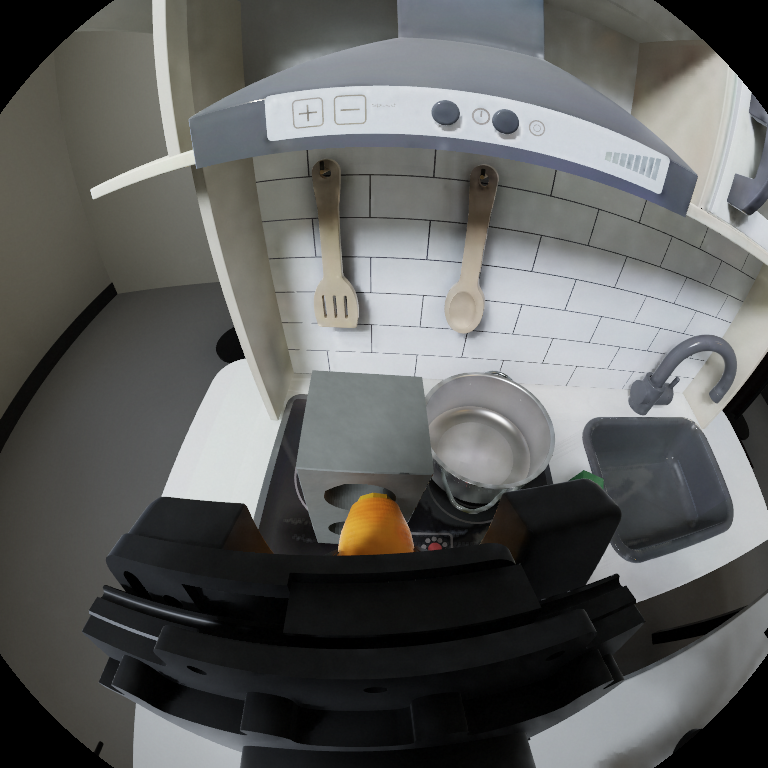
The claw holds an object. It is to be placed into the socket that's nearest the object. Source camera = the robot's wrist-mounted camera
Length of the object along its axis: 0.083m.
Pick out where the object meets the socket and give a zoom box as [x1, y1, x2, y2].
[290, 430, 450, 590]
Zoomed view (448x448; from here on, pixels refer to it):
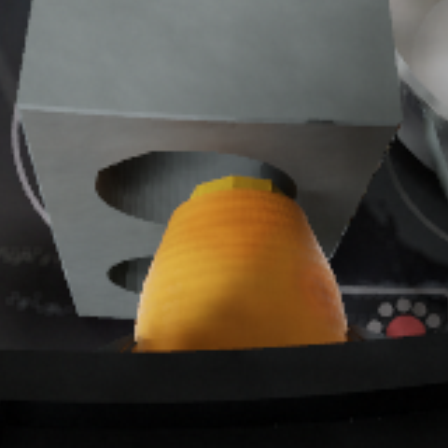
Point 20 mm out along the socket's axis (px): (192, 292)
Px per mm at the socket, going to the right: 5.3
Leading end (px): (236, 200)
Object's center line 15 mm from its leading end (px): (238, 270)
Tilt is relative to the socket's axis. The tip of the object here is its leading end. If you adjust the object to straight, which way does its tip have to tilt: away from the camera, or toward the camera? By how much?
Toward the camera, 8 degrees
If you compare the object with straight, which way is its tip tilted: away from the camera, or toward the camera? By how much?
Away from the camera, 8 degrees
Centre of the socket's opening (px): (194, 192)
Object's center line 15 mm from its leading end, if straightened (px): (237, 274)
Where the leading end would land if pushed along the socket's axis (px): (236, 191)
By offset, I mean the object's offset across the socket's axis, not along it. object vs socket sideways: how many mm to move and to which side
8 mm, left
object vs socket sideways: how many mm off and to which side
8 mm, right
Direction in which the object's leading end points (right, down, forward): [-0.04, -0.63, 0.78]
